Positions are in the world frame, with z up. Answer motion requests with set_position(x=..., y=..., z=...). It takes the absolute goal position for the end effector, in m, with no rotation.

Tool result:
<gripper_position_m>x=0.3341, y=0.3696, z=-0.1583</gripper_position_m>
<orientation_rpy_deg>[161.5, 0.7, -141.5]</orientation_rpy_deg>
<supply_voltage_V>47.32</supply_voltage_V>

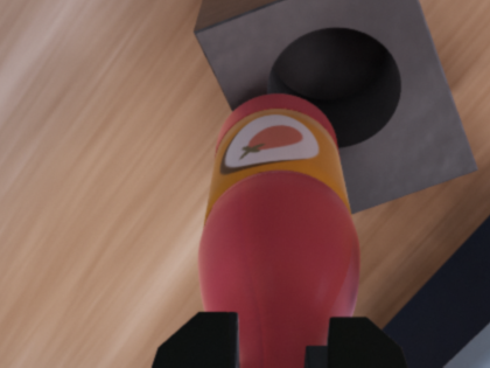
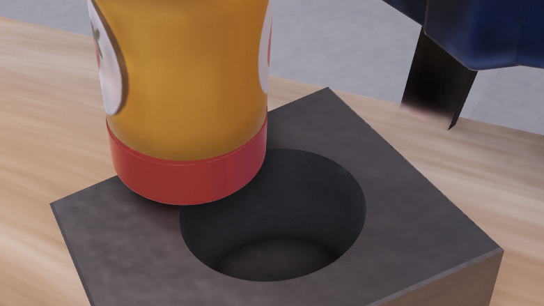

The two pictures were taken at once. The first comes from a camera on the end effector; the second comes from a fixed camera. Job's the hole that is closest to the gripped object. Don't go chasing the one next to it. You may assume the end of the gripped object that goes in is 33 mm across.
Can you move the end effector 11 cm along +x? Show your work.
Now at x=0.3341, y=0.3696, z=-0.1583
Move by x=0.1100, y=0.0000, z=0.0000
x: 0.3341 + 0.1100 = 0.4441
y: 0.3696 + 0.0000 = 0.3696
z: -0.1583 + 0.0000 = -0.1583
Answer: set_position(x=0.4441, y=0.3696, z=-0.1583)
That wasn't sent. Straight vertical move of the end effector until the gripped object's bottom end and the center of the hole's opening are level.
set_position(x=0.3341, y=0.3696, z=-0.1623)
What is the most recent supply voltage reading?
47.32 V
